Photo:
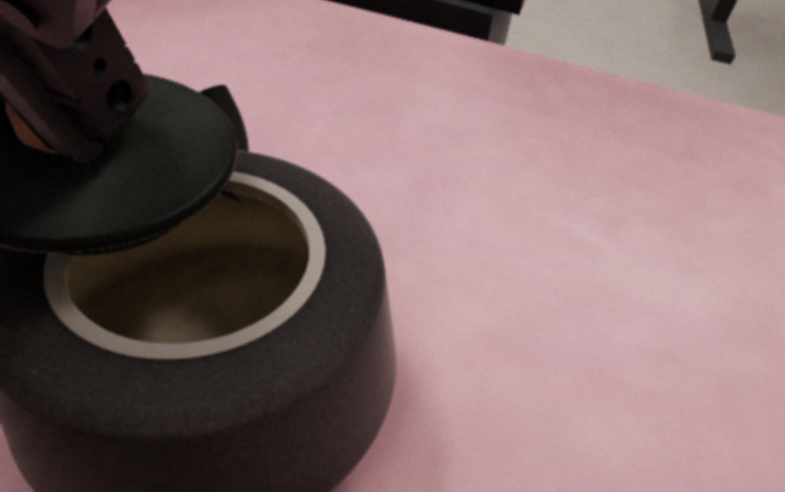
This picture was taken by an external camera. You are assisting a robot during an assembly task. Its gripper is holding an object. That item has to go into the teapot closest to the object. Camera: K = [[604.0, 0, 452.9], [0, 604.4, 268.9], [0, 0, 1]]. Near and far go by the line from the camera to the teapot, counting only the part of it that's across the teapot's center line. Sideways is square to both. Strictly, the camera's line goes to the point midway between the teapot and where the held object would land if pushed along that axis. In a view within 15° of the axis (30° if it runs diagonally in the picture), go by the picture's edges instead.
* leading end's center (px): (105, 190)
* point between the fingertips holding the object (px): (52, 87)
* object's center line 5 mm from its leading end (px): (99, 173)
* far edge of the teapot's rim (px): (169, 180)
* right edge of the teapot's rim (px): (304, 225)
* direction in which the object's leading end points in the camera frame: [-0.17, 0.66, 0.73]
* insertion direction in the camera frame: [-0.16, 0.67, 0.72]
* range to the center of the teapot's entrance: 14.7 cm
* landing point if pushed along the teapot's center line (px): (108, 198)

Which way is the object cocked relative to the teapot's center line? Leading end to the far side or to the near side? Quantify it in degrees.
far side, 1 degree

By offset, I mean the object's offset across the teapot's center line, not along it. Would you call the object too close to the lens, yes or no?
No

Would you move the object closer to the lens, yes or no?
Yes
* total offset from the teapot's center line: 27 mm
